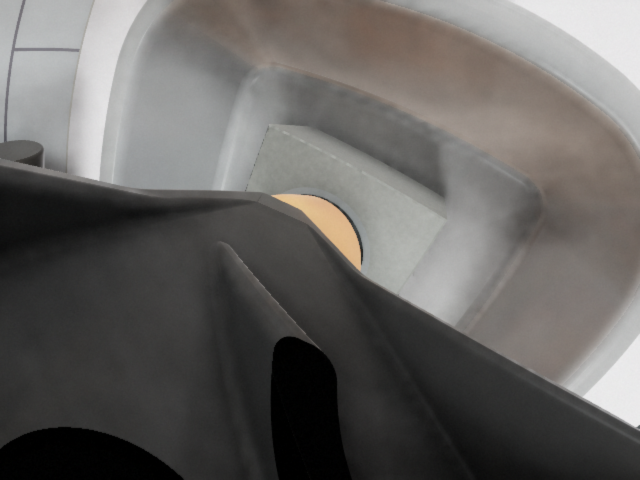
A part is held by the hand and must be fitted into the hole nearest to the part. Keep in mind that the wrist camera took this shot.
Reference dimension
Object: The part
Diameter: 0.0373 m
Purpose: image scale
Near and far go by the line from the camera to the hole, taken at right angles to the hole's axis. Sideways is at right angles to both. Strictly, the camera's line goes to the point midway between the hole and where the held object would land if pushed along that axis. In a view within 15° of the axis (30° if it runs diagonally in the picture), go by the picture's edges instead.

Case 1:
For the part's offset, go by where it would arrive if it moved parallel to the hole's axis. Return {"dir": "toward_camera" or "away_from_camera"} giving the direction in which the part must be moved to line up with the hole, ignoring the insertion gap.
{"dir": "away_from_camera"}

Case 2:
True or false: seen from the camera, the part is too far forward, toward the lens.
True

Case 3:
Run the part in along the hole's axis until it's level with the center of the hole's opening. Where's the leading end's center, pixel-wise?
[319, 243]

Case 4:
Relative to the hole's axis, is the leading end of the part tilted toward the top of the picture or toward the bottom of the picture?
Down

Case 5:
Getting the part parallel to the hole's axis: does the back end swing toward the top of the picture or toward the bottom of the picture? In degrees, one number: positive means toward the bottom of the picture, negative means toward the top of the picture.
+11

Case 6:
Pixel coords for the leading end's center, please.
[304, 256]

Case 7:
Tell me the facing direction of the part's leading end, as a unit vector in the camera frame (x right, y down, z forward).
[0.43, -0.11, 0.89]

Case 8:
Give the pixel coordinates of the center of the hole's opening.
[309, 248]
